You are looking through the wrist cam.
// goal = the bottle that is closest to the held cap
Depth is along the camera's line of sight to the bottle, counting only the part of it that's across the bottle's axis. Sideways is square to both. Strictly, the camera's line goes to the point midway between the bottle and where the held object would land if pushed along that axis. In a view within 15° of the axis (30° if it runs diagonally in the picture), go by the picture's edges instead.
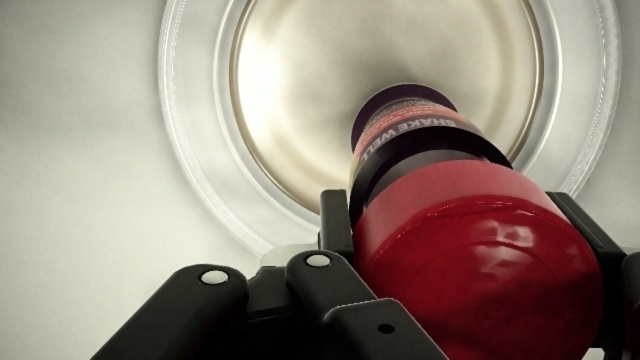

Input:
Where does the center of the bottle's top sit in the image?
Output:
(440, 223)
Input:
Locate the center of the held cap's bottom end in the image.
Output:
(456, 263)
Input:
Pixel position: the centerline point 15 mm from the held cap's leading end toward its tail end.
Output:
(471, 297)
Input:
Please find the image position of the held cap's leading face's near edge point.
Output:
(419, 167)
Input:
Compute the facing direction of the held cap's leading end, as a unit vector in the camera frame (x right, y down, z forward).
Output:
[-0.01, -0.35, 0.94]
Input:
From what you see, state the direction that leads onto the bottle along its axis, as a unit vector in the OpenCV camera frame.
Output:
[0.04, -0.28, 0.96]
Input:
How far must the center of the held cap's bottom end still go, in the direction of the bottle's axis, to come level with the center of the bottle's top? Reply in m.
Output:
0.0341 m
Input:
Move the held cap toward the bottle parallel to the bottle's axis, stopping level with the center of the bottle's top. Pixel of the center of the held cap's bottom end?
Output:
(436, 213)
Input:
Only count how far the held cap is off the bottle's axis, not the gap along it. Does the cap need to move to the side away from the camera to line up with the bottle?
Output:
Yes
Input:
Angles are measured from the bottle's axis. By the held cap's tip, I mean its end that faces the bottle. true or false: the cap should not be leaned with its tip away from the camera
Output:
false
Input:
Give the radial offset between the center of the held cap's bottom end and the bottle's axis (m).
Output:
0.0031 m
